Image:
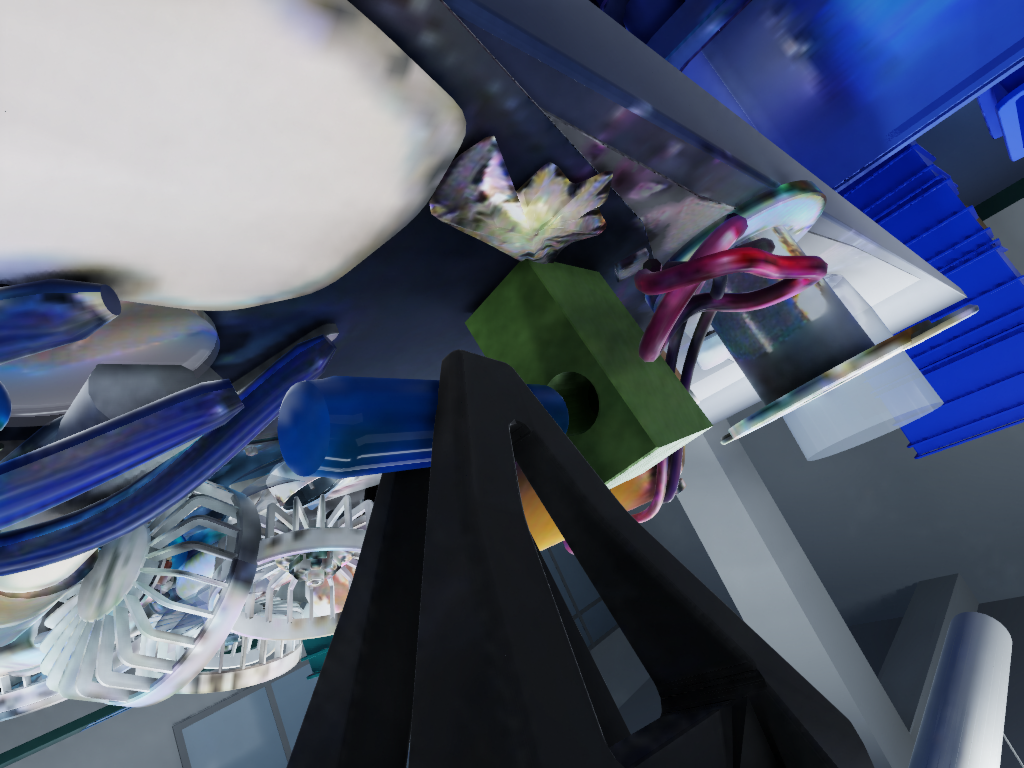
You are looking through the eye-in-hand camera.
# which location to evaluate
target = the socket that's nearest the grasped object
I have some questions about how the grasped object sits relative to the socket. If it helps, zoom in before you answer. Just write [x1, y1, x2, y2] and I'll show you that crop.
[320, 270, 710, 660]
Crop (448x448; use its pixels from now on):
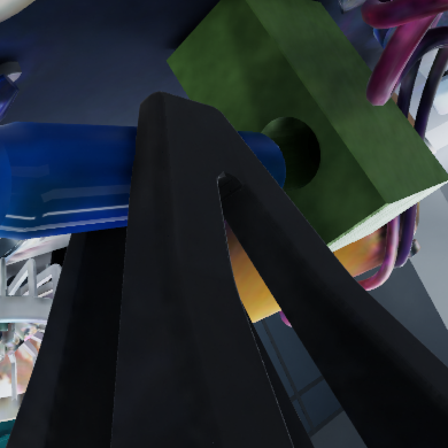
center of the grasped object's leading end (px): (257, 170)
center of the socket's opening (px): (287, 153)
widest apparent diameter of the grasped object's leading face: 75 px
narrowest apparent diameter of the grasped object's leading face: 61 px
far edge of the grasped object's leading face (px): (228, 175)
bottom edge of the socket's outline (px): (294, 190)
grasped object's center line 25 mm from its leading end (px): (165, 174)
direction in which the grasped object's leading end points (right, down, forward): [0.62, 0.02, 0.79]

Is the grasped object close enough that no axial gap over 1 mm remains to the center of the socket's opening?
no
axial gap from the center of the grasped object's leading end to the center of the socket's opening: 12.5 mm
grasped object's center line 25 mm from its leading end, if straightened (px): (168, 187)
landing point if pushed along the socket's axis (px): (291, 163)
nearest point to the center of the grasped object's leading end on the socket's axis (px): (253, 159)

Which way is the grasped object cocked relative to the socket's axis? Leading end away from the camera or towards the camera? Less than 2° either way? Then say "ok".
ok

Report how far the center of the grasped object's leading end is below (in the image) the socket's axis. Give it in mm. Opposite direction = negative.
2.1

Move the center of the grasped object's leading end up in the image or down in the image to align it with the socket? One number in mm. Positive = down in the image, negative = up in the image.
-2.1

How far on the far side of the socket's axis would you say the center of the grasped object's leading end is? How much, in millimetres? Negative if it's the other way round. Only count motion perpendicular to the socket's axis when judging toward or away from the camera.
-0.5
